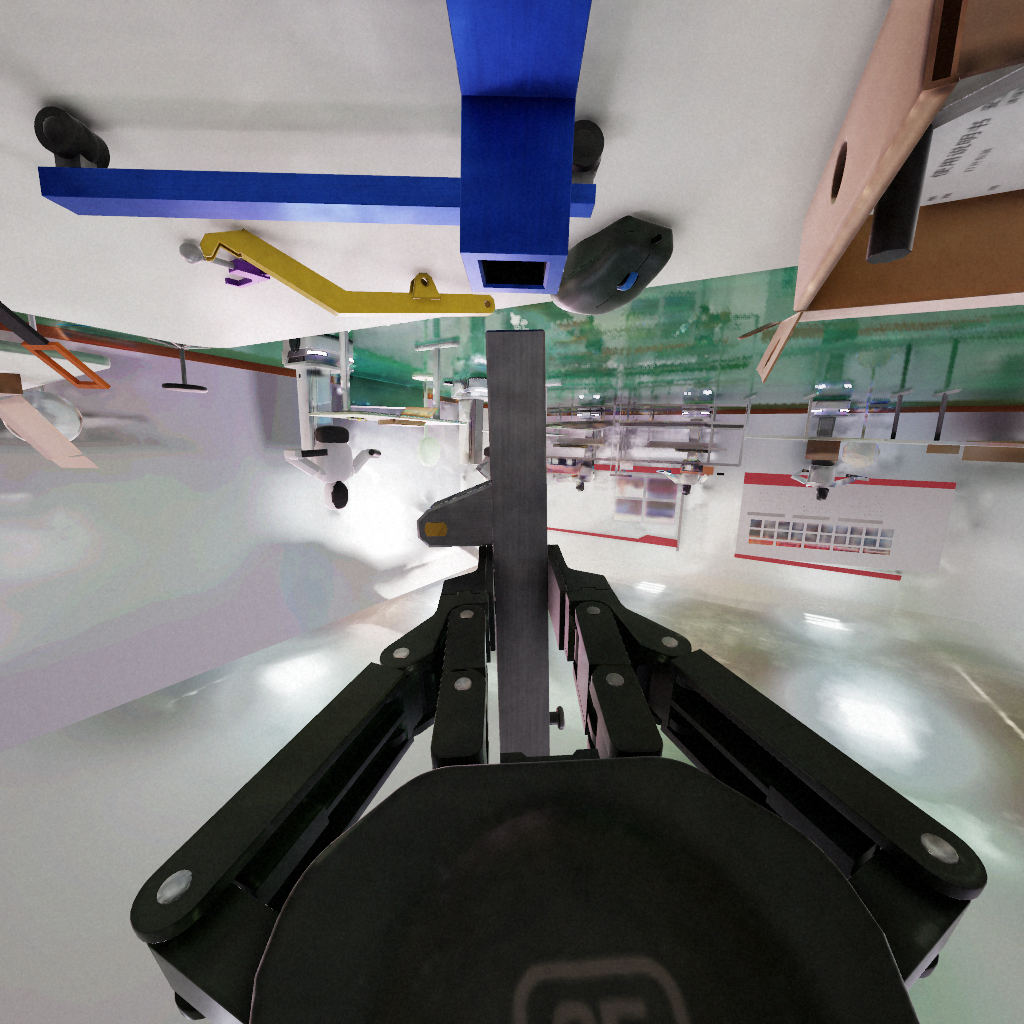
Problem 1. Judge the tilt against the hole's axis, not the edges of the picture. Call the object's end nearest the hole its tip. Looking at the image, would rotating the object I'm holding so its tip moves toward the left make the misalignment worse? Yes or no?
Yes
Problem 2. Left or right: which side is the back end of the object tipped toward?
Right
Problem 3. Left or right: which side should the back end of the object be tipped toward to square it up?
Left
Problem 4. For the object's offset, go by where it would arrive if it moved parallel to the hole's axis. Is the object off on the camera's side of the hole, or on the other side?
the other side
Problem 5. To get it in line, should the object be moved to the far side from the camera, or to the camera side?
To the camera side, 7 mm.
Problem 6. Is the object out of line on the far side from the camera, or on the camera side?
On the far side from the camera, 7 mm.
